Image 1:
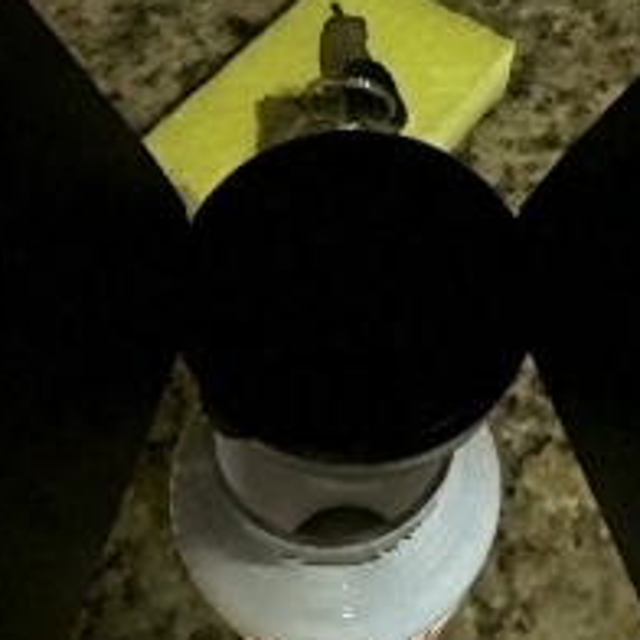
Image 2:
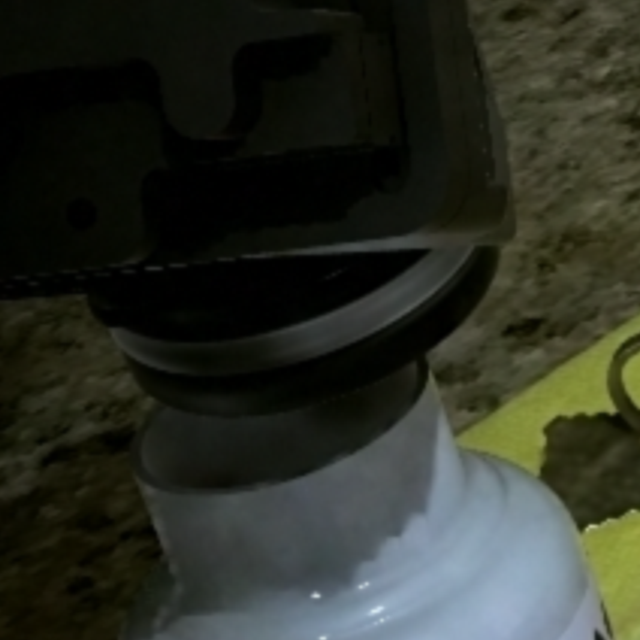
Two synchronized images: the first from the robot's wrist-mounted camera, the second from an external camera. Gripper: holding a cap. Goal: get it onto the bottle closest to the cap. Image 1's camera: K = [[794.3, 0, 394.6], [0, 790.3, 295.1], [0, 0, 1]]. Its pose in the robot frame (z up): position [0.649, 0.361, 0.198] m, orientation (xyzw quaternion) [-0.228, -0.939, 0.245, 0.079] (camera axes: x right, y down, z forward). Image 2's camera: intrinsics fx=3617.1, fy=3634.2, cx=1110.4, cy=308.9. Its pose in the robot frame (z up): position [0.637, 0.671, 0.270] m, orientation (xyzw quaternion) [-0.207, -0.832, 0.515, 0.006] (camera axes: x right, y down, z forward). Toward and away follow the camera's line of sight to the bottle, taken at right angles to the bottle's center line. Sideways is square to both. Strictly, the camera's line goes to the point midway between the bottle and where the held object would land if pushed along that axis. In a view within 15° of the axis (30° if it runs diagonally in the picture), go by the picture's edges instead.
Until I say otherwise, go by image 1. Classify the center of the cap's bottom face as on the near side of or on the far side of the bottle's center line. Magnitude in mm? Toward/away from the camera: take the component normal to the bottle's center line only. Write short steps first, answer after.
Image 1: bottom at [355, 322], bottle at [331, 420]
Image 2: bottom at [315, 300], bottle at [279, 410]
Let g be the gap along the axis, d the offset away from image 1's camera, and s the offset to the right in image 1
s ≈ 3.6 mm
In image 1 it looks 11.8 mm out along the axis: 0.36 g + 0.93 d - 0.05 s = 11.8
In image 2 it looks 9.5 mm out along the axis: 0.9 g + 0.4 d - 0.17 s = 9.5
Solving: g = 6.7 mm, d = 10.3 mm
Answer: far side, 10.3 mm

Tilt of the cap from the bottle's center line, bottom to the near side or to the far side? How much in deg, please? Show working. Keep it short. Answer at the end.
If it were straight, the cap would be seen about 28° from end-on
It's seen about 22° from end-on
Its rear end leans 28 - 22 = 6° to the near side, so its bottom points to the far side
Answer: far side, 6°

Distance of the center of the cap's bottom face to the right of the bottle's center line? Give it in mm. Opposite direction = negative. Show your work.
Bottom at [355, 322], bottle at [331, 420]
Gap along the axis ≈ 6.7 mm
Pushed straight on, it lands at [356, 346]
Its miss has a component of 27.7 px right
Scale that way ≈ 7.76 px/mm
Offset = 27.7 / 7.76 = 3.6 mm
Answer: 3.6

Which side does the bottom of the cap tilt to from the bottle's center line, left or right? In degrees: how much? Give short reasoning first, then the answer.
Bottom at [355, 322]
10 mm back along its center line: [356, 290]
If it were straight, that would be at [355, 281]
The difference has a component of 0.4 px right
At about 8.79 px/mm, that's 0.4 / 8.79 = 0.0 mm
Its rear end leans asin(0.0 / 10) = 0° that way
Answer: 0°

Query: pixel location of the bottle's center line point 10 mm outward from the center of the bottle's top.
[329, 388]

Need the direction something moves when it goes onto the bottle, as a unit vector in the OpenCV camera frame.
[-0.04, 0.50, 0.87]

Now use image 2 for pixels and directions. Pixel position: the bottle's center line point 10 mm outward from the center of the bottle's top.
[248, 326]

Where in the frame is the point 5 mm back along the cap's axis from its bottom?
[299, 261]

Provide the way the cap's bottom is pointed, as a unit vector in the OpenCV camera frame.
[0.20, 0.80, 0.56]

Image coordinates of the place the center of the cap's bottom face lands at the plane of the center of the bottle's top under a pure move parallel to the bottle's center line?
[335, 355]

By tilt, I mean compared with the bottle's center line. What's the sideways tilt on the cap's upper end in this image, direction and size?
Left, 2°

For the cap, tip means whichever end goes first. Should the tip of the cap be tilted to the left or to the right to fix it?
The tip should be tilted to the left.
